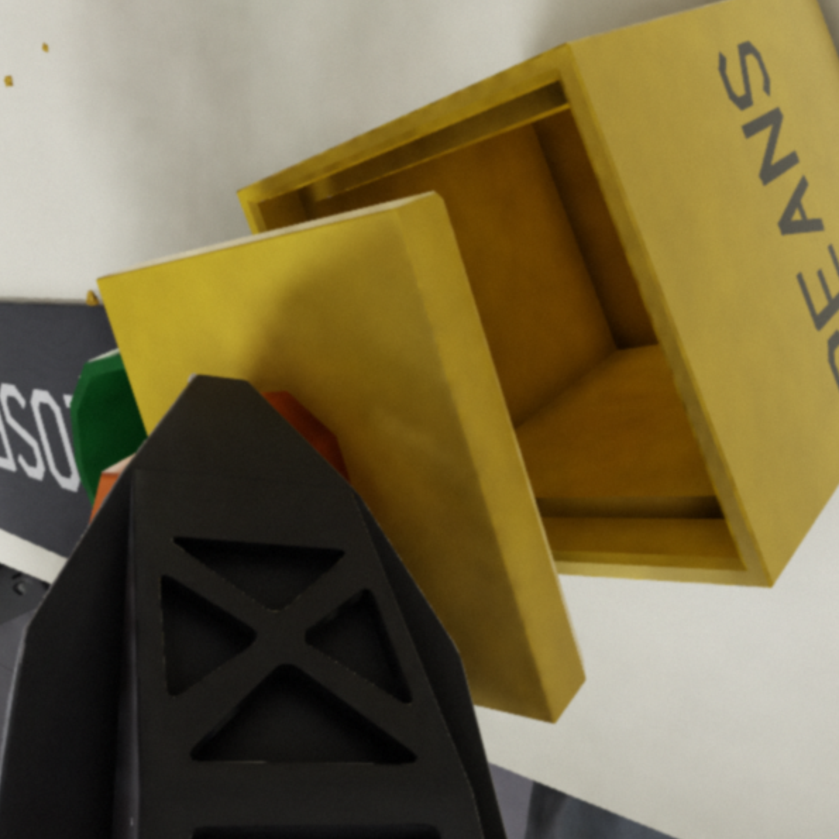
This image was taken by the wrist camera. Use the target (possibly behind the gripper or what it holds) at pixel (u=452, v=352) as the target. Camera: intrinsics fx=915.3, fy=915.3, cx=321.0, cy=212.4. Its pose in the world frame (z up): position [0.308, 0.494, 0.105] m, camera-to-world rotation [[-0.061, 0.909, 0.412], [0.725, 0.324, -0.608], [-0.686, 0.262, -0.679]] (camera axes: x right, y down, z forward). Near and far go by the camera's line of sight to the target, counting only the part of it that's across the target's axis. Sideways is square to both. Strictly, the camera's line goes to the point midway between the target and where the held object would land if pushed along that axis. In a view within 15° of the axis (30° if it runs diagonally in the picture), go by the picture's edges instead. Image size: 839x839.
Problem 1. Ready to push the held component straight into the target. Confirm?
Not yet. Tilt the held component's rear end 3° away from the viewer, pivoting on its leading end. Roll it 5° anticlockwise, as seen from its rear end. Shift the held component 0.9 mm toward the top of the picture and 8.0 mm toward the viewer. Then slide it straight in.

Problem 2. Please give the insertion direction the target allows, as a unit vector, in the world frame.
[0.00, 0.00, -1.00]

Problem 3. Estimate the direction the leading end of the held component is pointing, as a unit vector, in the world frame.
[0.03, -0.05, -1.00]

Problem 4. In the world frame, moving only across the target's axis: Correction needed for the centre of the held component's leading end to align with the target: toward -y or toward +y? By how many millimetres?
4.5 mm +y

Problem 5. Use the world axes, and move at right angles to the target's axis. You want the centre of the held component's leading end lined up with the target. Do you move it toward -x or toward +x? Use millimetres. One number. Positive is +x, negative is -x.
-6.8
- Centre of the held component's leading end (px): (339, 433)
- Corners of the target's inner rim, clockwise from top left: (249, 202), (555, 71), (742, 567), (381, 549)
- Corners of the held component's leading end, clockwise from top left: (150, 260), (447, 188), (593, 666), (263, 606)
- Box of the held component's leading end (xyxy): [150, 188, 593, 666]
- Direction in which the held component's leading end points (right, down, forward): [0.65, -0.25, 0.72]
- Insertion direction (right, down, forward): [0.69, -0.26, 0.68]
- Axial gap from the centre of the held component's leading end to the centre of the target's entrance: 12.9 mm
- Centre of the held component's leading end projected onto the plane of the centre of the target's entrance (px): (414, 386)
